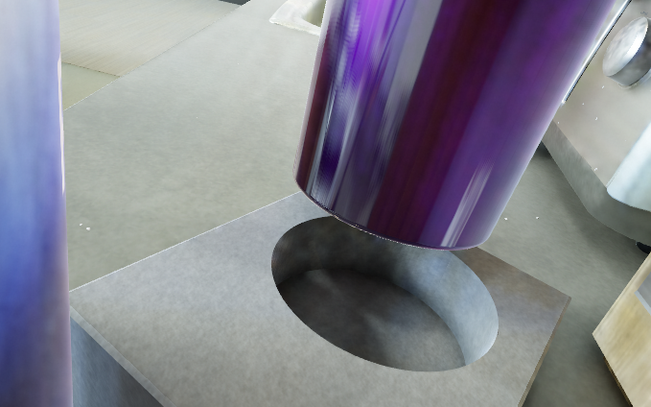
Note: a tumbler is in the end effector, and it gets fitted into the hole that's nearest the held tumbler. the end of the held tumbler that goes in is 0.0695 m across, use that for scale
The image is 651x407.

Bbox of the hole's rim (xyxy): [271, 215, 498, 371]
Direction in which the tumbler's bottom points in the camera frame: [-0.25, 0.87, 0.41]
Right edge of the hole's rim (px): (498, 322)
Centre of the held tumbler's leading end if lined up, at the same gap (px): (400, 238)
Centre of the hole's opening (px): (384, 279)
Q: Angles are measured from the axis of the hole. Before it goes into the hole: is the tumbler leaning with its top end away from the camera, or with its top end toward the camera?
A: away
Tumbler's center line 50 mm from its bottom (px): (443, 45)
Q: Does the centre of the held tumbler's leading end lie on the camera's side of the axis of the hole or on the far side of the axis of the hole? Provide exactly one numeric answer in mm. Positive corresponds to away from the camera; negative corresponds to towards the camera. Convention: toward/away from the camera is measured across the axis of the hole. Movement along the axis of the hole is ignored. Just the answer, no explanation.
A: 21.8
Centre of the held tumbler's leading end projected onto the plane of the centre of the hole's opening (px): (375, 237)
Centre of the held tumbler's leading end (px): (389, 199)
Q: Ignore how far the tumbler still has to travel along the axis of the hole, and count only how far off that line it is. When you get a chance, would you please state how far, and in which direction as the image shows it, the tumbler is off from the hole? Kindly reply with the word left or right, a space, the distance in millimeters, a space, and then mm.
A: left 7.4 mm
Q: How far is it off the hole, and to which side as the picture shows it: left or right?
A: 7.4 mm to the left
